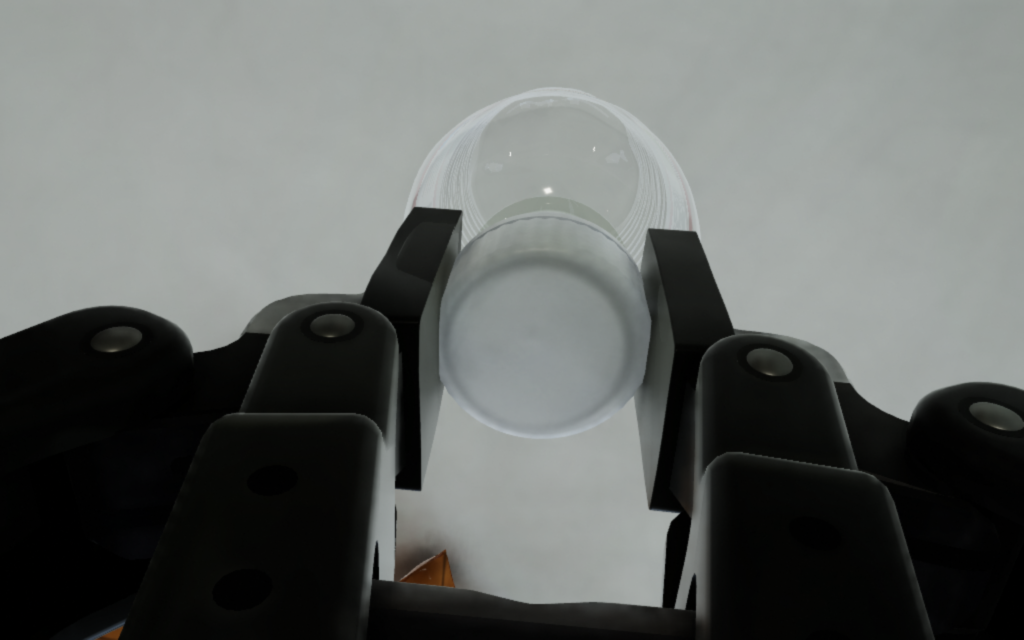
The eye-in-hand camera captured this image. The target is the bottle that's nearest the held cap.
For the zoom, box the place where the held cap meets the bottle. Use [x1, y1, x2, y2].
[320, 90, 730, 500]
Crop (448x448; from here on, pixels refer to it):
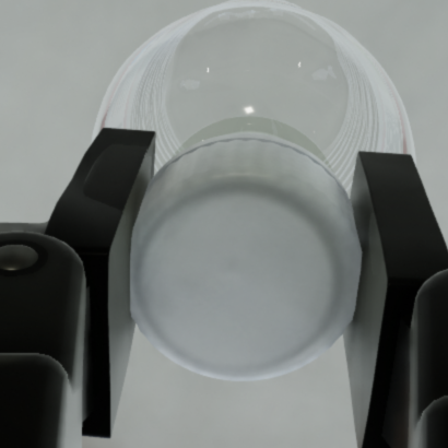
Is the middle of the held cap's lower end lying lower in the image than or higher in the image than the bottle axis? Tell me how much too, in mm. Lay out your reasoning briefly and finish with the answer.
Leading end at (244, 237), bottle at (248, 208)
Gap along the axis ≈ 30.0 mm
Pushed straight on, it lands at (248, 189)
Its miss has a component of 18.9 px toward the top of the picture
Scale that way ≈ 6.08 px/mm
Offset = 18.9 / 6.08 = 3.1 mm
Final answer: higher, 3.1 mm
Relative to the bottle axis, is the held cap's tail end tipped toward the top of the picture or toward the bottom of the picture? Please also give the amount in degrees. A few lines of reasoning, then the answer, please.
Leading end at (244, 237)
10 mm back along its center line: (243, 266)
If it were straight, that would be at (242, 259)
The difference has a component of 7.6 px toward the bottom of the picture
At about 8.02 px/mm, that's 7.6 / 8.02 = 0.9 mm
Its tail end leans asin(0.9 / 10) = 5° that way, so its leading end points toward the top of the picture
Final answer: down, 5°
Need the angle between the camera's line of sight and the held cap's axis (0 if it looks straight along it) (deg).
20°
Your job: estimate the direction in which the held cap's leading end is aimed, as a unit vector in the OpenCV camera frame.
[0.05, -0.36, 0.93]
